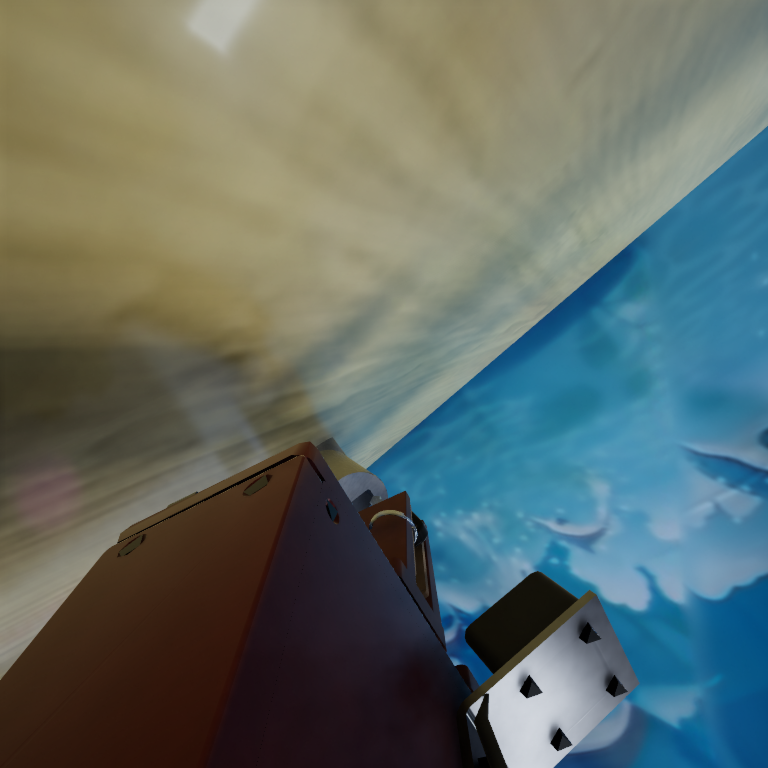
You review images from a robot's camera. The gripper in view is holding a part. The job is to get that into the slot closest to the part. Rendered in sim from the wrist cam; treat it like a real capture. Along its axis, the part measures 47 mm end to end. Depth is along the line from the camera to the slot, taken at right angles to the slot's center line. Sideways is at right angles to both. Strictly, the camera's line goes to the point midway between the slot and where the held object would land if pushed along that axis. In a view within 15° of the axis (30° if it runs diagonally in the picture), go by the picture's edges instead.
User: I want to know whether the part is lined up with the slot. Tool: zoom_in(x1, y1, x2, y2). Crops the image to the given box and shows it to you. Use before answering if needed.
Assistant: zoom_in(320, 430, 430, 540)
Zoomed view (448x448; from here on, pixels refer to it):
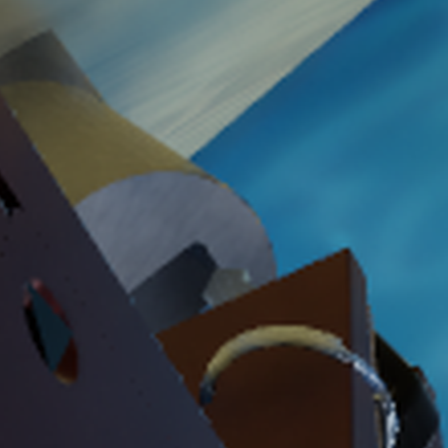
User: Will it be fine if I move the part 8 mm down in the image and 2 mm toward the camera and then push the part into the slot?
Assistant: Not yet. Tilt the part's rear end 10° up in the image and 7° away from the camera, pivoting on its leading end. Then make that move, and push it straight in.
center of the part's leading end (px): (219, 274)
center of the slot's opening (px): (148, 314)
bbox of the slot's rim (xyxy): [64, 237, 229, 392]
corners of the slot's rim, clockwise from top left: (64, 343), (200, 237), (229, 286), (95, 392)
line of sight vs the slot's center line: 32°
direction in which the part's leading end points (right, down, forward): [-0.25, -0.19, 0.95]
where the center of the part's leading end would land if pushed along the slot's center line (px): (208, 266)
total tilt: 12°
